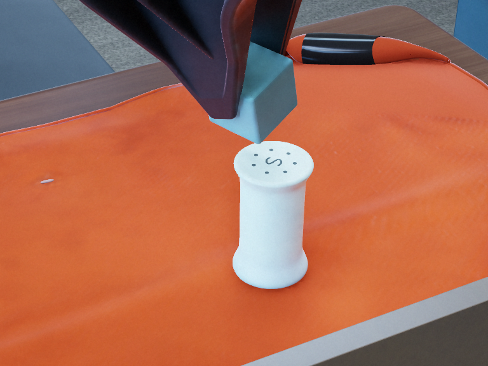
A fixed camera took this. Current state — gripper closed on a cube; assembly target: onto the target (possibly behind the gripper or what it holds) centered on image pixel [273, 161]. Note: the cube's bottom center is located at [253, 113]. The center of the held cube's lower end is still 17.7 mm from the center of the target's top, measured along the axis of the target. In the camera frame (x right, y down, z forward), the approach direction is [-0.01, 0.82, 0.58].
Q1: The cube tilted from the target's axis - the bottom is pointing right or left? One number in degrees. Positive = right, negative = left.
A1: 7

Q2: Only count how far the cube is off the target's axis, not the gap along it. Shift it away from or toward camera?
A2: Toward

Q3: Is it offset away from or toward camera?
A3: Away

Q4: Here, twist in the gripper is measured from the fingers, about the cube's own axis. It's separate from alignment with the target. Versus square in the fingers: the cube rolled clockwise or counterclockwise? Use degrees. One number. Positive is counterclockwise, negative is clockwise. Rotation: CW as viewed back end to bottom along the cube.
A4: -2

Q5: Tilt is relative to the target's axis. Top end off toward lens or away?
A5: toward

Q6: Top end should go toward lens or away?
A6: away

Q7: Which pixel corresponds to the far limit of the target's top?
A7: [274, 139]

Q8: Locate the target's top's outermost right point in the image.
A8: [314, 162]

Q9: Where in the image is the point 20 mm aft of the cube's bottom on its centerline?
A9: [247, 73]

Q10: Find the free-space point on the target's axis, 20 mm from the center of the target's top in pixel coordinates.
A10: [275, 114]

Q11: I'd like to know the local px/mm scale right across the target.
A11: 2.7

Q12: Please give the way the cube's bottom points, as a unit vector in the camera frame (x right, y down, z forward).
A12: [0.12, 0.65, 0.75]

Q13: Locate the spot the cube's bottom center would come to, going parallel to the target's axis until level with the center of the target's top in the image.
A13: [253, 154]

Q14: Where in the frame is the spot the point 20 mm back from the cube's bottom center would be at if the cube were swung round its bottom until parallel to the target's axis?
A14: [255, 64]
